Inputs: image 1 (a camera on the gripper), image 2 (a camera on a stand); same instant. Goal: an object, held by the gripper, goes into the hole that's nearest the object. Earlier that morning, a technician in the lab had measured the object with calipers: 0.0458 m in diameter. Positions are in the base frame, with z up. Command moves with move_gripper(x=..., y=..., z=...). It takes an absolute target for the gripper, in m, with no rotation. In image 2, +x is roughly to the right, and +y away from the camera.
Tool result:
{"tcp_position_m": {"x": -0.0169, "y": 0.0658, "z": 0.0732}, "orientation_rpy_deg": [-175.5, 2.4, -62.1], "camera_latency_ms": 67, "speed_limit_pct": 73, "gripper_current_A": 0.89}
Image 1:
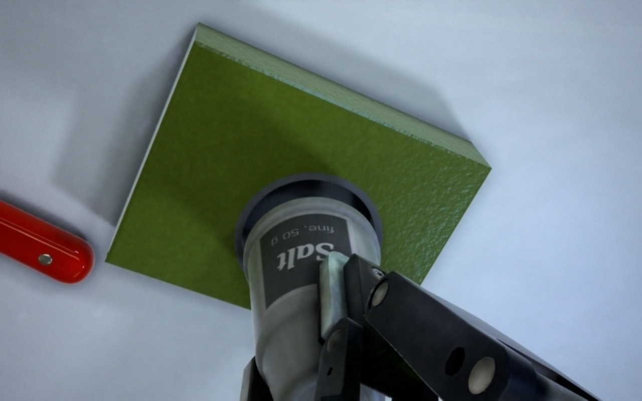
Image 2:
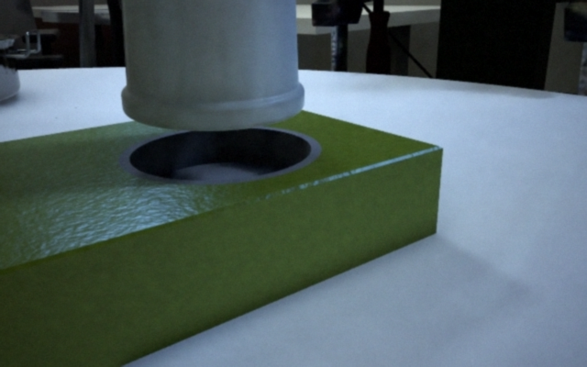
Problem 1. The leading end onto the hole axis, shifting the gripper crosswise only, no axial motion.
move_gripper(x=-0.0160, y=0.0655, z=0.0732)

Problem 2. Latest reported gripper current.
0.89 A
